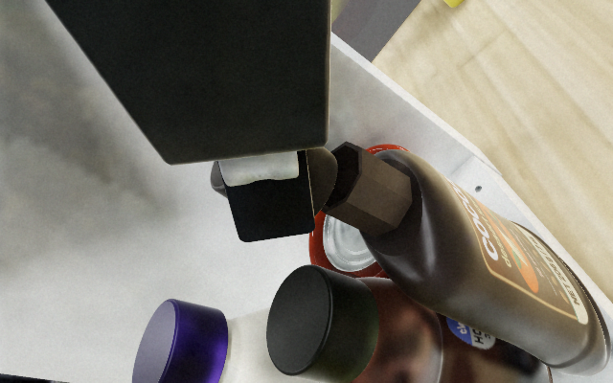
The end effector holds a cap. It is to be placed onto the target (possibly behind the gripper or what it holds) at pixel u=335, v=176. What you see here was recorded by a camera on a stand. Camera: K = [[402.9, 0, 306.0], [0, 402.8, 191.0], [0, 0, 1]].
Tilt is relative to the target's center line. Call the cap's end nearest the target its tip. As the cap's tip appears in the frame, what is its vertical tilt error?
Tip tilted down
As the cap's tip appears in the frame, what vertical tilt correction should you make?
Tip tilted up
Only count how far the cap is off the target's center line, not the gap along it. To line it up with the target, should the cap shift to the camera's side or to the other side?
the camera's side
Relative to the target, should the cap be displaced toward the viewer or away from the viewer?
Toward the viewer
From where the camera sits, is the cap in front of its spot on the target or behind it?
behind
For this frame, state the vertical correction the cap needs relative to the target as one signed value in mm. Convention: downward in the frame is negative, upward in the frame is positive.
+9.0 mm
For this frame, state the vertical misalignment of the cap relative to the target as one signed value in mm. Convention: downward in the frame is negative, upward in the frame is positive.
-9.0 mm
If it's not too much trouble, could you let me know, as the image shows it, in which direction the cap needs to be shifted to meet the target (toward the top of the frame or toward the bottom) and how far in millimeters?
Toward the top of the frame, 9.0 mm
